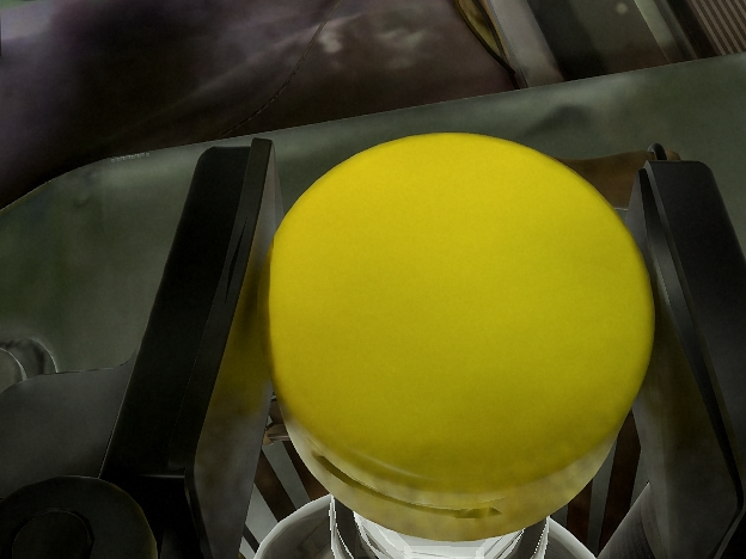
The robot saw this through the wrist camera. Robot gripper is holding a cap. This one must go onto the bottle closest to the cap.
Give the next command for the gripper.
Move the cap 0.77 cm away from the camera. Then guide it straight on.
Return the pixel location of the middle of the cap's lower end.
(450, 363)
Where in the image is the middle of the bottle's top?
(444, 462)
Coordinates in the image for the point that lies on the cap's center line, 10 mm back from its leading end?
(454, 320)
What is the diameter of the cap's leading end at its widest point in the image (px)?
350 px
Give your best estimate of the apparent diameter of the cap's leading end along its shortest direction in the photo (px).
325 px
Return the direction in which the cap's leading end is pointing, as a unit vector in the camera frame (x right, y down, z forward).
[-0.01, 0.52, 0.86]
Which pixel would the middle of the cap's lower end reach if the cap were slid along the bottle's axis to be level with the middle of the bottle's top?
(434, 513)
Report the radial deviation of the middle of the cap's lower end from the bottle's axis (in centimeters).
0.77 cm
